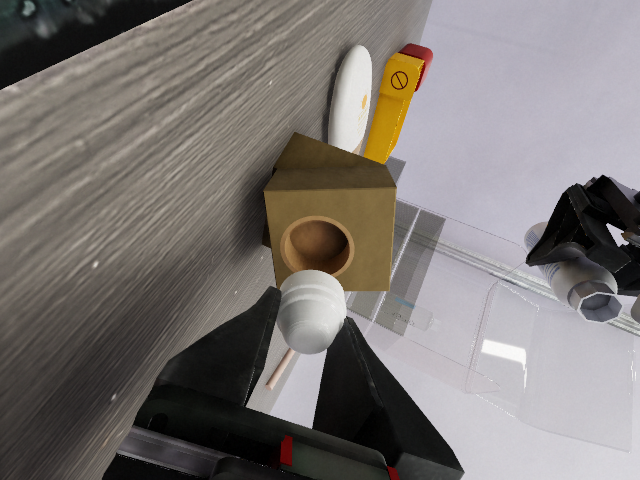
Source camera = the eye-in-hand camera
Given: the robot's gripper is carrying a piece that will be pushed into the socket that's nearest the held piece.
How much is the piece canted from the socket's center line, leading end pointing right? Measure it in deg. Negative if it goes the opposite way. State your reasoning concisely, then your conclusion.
Leading end at (311, 296)
30 mm back along its center line: (307, 340)
If it were straight, that would be at (306, 339)
The difference has a component of 1.6 px right
At about 2.3 px/mm, that's 1.6 / 2.3 = 0.7 mm
Its back end leans asin(0.7 / 30) = 1° that way, so its leading end points left
Final answer: -1
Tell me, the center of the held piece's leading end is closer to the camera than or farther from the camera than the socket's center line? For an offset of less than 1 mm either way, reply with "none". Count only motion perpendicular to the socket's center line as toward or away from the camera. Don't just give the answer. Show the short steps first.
Leading end at (311, 296), socket at (317, 249)
Gap along the axis ≈ 24.0 mm
Pushed straight in, it lands at (314, 270)
Its miss has a component of 20.8 px farther from the camera
Scale that way ≈ 1.47 px/mm
Offset = 20.8 / 1.47 = 14.1 mm
Final answer: farther
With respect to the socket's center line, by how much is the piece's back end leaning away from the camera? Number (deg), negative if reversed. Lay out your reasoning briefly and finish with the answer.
If it were straight, the piece would be seen about 39° from end-on
It's seen about 39° from end-on
Its back end leans 39 - 39 = 0°
Final answer: 0
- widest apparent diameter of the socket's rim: 65 px
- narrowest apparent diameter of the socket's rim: 56 px
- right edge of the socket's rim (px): (349, 254)
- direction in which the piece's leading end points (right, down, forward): [0.04, -0.48, 0.88]
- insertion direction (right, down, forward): [0.06, -0.47, 0.88]
